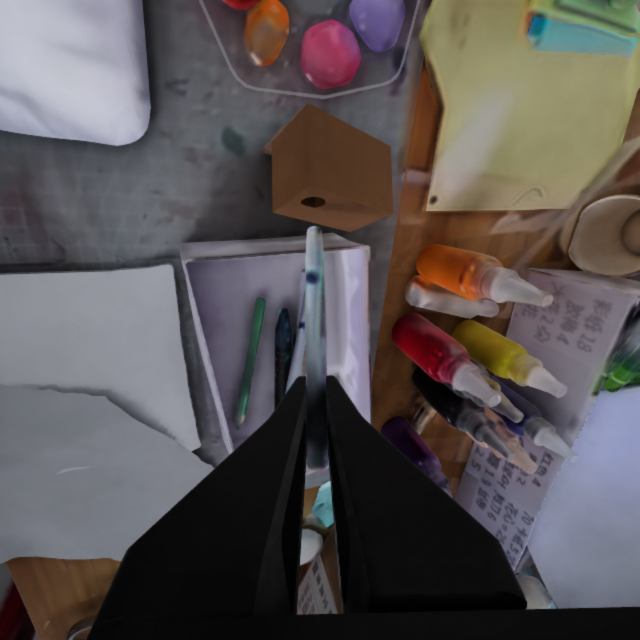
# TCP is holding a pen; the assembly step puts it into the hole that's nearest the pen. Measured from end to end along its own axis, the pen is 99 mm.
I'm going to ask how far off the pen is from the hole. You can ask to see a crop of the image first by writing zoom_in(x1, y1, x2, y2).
zoom_in(240, 190, 370, 320)
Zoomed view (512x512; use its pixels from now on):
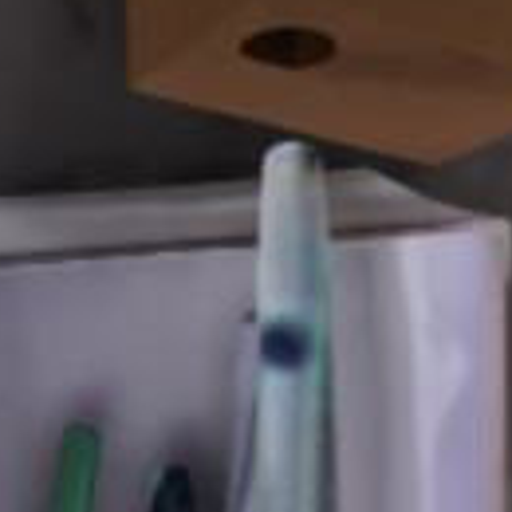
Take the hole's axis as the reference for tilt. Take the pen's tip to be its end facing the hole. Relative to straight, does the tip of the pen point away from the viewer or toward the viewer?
away
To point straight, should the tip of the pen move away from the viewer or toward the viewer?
toward
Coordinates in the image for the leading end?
(292, 151)
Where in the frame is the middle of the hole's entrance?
(288, 49)
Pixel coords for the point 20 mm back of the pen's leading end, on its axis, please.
(294, 309)
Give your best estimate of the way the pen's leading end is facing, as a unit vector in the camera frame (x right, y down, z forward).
[-0.02, -0.95, 0.31]
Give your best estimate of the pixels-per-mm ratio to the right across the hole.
8.7
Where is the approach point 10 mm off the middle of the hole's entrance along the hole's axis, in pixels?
(290, 135)
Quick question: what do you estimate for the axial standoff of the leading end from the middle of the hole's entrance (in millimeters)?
12 mm
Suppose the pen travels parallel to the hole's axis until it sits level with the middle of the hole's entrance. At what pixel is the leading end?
(289, 48)
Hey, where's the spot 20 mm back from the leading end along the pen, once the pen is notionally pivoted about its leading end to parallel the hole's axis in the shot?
(296, 325)
